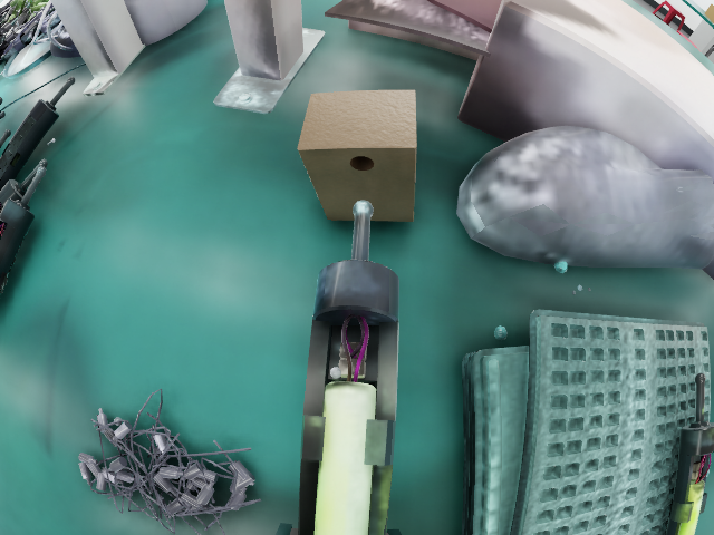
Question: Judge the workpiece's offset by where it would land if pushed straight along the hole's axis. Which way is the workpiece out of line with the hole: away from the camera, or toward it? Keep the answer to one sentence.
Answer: It is out of line away from the camera.
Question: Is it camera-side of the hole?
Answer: No.
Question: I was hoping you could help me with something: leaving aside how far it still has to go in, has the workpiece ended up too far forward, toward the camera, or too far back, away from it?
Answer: back
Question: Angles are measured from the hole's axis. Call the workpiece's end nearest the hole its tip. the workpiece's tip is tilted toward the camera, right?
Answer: no
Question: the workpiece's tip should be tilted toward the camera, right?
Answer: yes
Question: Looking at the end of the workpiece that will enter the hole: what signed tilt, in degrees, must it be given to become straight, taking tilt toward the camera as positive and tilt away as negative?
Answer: 9°
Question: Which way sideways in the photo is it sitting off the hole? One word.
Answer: right
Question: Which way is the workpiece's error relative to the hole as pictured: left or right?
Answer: Right
